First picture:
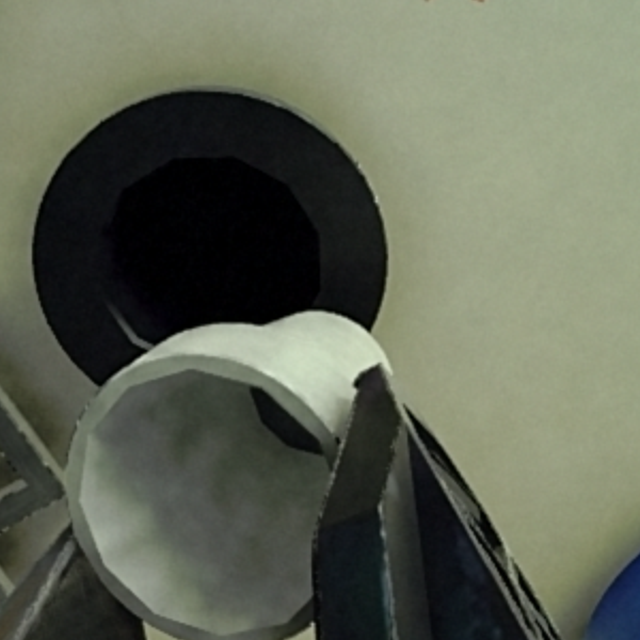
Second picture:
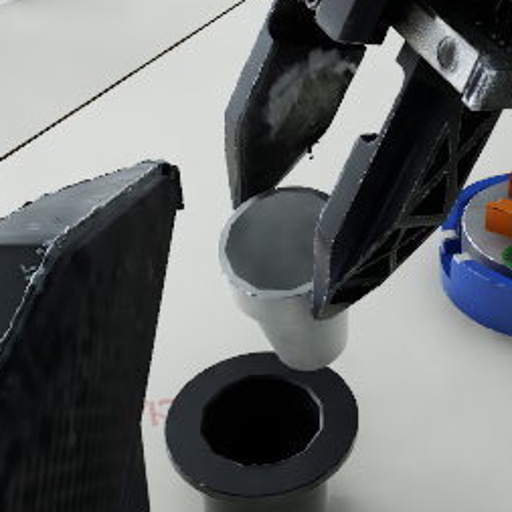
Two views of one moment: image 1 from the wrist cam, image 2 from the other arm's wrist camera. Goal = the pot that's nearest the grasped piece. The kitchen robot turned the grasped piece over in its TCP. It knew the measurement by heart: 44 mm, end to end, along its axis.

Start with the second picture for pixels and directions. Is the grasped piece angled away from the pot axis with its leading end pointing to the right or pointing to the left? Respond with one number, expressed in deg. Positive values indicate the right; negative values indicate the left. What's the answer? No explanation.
8

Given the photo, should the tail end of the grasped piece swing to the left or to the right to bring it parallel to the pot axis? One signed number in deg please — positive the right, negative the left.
8

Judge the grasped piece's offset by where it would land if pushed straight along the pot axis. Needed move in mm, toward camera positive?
14 mm

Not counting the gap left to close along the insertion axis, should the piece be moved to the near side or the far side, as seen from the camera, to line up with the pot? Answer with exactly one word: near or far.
near

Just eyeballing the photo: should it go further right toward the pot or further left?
It should go further left.

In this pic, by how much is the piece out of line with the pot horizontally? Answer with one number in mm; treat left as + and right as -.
-13 mm

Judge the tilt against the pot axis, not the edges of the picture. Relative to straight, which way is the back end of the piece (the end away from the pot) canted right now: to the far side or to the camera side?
Camera side

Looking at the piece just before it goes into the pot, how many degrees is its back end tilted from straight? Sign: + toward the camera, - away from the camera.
+16°
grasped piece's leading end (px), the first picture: (320, 384)
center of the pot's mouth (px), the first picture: (208, 265)
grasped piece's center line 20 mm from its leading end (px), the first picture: (275, 431)
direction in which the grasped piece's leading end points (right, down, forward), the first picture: [0.36, -0.22, 0.90]
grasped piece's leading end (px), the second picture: (311, 337)
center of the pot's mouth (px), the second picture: (262, 417)
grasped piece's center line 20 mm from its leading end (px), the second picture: (300, 295)
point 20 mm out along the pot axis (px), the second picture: (259, 358)
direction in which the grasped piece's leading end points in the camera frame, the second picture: [0.08, 0.73, 0.68]
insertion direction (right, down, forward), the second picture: [-0.02, 0.90, 0.44]
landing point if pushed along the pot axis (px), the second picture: (312, 374)
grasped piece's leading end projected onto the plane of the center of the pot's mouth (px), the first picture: (318, 346)
